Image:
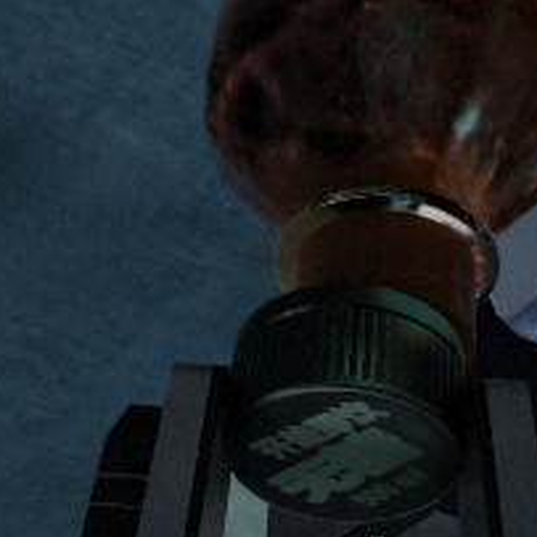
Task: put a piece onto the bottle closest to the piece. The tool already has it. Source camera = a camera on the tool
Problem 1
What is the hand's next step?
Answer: Swing the piece's back end 4° away from the viewer, pivoting on its leading end. Move the piece 4.7 mm to the right and 2.1 mm away from the viewer. Then guide it straight on.
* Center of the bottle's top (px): (382, 348)
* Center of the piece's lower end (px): (347, 359)
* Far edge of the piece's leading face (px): (348, 427)
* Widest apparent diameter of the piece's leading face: 231 px
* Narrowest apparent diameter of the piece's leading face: 145 px
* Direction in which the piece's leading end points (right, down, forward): [0.09, -0.64, 0.76]
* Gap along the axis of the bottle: 3.2 mm
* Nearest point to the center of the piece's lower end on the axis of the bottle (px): (382, 368)
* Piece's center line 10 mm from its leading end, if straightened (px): (346, 425)
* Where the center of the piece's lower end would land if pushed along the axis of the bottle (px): (348, 338)
